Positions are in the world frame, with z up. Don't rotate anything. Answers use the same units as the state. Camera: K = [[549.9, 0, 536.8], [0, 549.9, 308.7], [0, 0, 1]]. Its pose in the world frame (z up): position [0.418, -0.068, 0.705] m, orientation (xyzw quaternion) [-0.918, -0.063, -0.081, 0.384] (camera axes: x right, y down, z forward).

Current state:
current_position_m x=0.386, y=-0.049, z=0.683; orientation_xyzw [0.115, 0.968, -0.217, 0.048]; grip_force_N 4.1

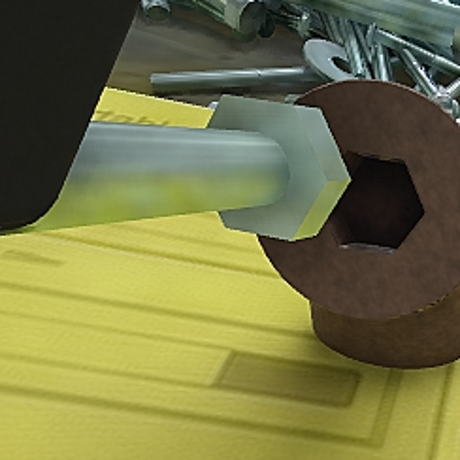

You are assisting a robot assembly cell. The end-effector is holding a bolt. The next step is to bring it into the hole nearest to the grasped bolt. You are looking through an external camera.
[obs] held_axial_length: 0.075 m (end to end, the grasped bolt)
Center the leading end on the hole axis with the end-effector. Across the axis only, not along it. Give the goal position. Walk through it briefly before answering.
Now at x=0.386, y=-0.049, z=0.683
Move by x=0.004, y=-0.002, z=-0.002
x: 0.386 + 0.004 = 0.390
y: -0.049 - 0.002 = -0.051
z: 0.683 - 0.002 = 0.681
So: x=0.390, y=-0.051, z=0.681
